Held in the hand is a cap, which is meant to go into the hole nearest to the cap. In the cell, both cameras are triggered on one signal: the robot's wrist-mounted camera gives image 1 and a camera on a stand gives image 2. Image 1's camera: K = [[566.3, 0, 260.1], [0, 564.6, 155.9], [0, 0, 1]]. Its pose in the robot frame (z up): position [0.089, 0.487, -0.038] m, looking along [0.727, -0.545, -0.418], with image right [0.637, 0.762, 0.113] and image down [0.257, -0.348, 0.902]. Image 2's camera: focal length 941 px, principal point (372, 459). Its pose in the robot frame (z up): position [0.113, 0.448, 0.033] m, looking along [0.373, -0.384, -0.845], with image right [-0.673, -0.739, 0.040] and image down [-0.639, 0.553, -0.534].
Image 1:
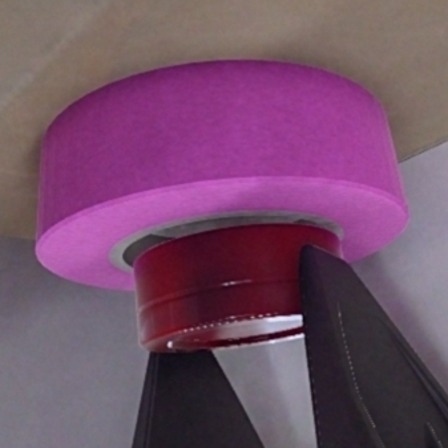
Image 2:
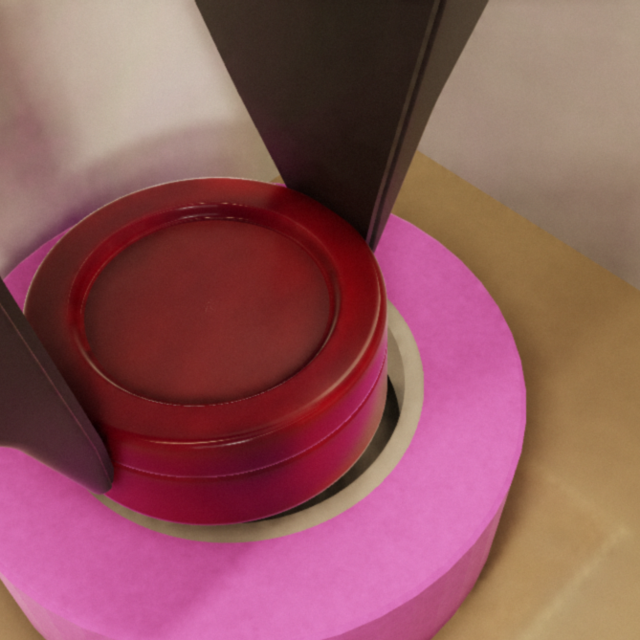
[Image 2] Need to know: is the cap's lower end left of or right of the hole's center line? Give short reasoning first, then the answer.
Leading end at (222, 381), hole at (238, 377)
Gap along the axis ≈ 2.0 mm
Pushed straight in, it lands at (223, 390)
Its miss has a component of 17.0 px left
Scale that way ≈ 7.32 px/mm
Offset = 17.0 / 7.32 = 2.3 mm
=> left

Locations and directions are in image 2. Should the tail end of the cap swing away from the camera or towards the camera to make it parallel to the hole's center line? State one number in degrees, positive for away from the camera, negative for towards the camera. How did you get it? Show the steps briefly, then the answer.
If it were straight, the cap would be seen about 37° from end-on
It's seen about 38° from end-on
Its tail end leans 38 - 37 = 1° away from the camera, so its leading end points towards the camera
=> -1

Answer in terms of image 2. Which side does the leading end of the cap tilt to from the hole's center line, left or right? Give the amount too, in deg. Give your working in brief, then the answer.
Leading end at (222, 381)
10 mm back along its center line: (213, 333)
If it were straight, that would be at (214, 334)
The difference has a component of 1.4 px left
At about 8.0 px/mm, that's 1.4 / 8.0 = 0.2 mm
Its tail end leans asin(0.2 / 10) = 1° that way, so its leading end points right
=> right, 1°

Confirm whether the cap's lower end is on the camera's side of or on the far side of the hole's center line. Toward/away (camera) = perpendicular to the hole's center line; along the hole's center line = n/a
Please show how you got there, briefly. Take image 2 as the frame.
Image 2: leading end at (222, 381), hole at (238, 377)
Image 1: leading end at (238, 255), hole at (228, 250)
Let g be the gap along the axis, d the offset away from image 2's camera, and s the offset to the right in image 2
s ≈ -2.3 mm
In image 2 it looks -0.4 mm out along the axis: 0.61 g + 0.79 d + 0.01 s = -0.4
In image 1 it looks 1.3 mm out along the axis: 0.96 g + 0.26 d + 0.05 s = 1.3
Solving: g = 2.0 mm, d = -2.0 mm
=> camera's side
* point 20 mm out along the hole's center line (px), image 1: (237, 343)
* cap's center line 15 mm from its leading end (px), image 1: (246, 326)
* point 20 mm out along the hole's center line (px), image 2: (225, 276)
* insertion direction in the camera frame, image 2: [-0.04, 0.53, 0.84]
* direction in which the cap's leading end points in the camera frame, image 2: [-0.02, 0.54, 0.84]
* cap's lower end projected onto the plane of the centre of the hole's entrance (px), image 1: (237, 246)

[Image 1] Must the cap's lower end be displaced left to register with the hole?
yes

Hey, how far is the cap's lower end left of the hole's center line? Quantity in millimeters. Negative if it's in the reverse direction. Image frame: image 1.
-2.0
